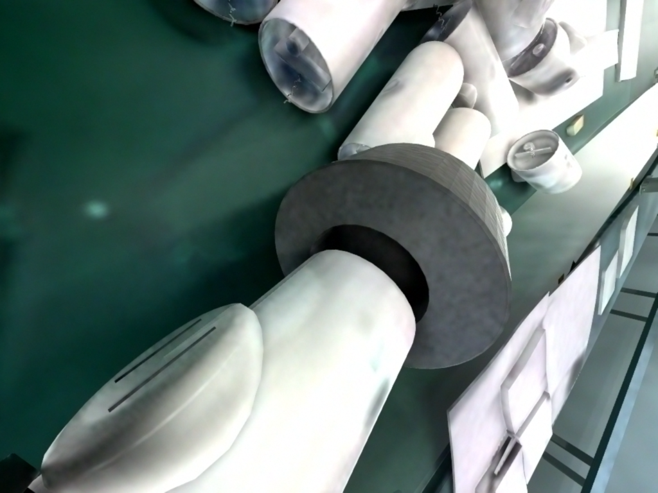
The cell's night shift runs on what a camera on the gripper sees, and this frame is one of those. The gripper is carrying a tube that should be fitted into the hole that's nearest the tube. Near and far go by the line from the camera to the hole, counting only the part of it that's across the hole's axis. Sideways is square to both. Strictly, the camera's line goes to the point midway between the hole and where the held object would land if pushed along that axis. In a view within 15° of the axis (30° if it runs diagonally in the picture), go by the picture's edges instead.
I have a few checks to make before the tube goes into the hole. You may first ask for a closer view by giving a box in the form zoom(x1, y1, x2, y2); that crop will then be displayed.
zoom(120, 113, 500, 493)
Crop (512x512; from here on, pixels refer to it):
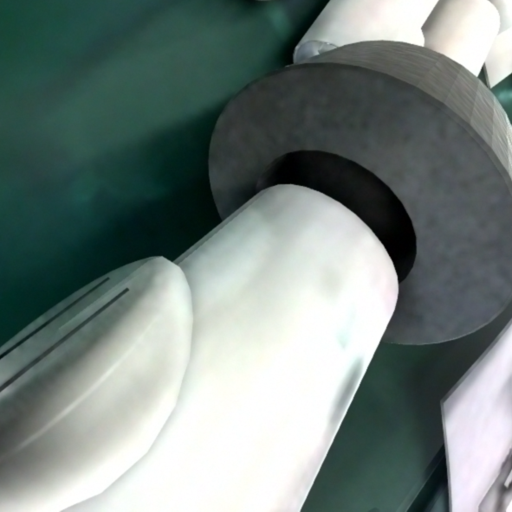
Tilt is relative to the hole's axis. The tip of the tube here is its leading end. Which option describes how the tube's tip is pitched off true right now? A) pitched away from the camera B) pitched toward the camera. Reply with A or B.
B
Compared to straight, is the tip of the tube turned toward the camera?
Yes
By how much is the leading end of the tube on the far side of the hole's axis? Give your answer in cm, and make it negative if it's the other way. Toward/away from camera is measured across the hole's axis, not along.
0.54
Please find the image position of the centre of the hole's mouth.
(324, 228)
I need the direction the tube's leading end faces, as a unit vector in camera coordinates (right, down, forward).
[0.60, -0.50, 0.62]
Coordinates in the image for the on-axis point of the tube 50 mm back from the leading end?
(160, 445)
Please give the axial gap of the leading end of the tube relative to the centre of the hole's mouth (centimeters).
0.26 cm
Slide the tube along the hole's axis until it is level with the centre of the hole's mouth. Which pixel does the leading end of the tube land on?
(322, 244)
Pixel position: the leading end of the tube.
(318, 250)
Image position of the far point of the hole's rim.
(296, 269)
